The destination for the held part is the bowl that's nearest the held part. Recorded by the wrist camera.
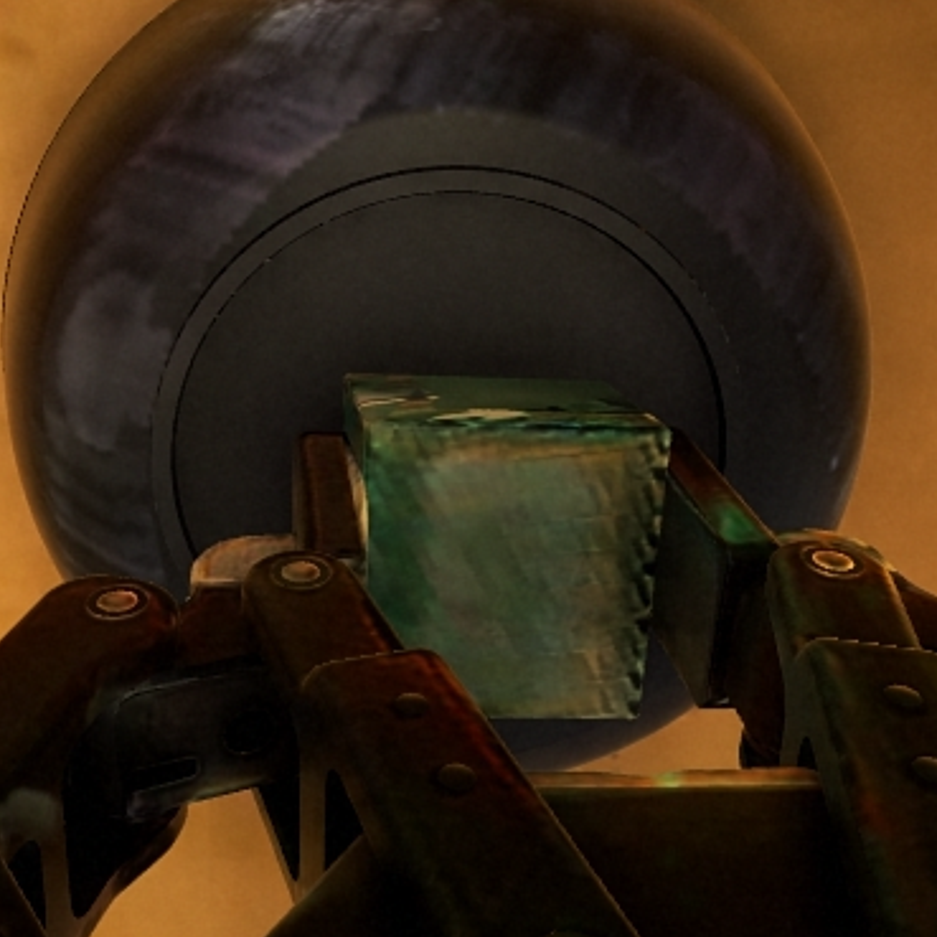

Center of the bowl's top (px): (435, 464)
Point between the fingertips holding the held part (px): (483, 489)
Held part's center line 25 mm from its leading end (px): (500, 572)
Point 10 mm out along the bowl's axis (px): (440, 487)
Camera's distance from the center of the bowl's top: 19.2 cm
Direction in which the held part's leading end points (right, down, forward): [-0.02, -0.26, 0.97]
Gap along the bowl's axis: 0.99 cm
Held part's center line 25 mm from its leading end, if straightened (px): (483, 577)
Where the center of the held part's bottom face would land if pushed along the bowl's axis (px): (459, 482)

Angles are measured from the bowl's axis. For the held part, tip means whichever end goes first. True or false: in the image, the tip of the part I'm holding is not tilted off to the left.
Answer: False

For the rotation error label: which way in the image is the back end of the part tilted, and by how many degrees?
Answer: Right, 5°

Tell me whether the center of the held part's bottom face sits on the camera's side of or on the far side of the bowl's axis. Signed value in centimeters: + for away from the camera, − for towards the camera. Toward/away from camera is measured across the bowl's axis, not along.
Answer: 0.37

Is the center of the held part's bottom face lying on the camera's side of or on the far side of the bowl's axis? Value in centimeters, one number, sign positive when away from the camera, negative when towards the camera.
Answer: 0.37
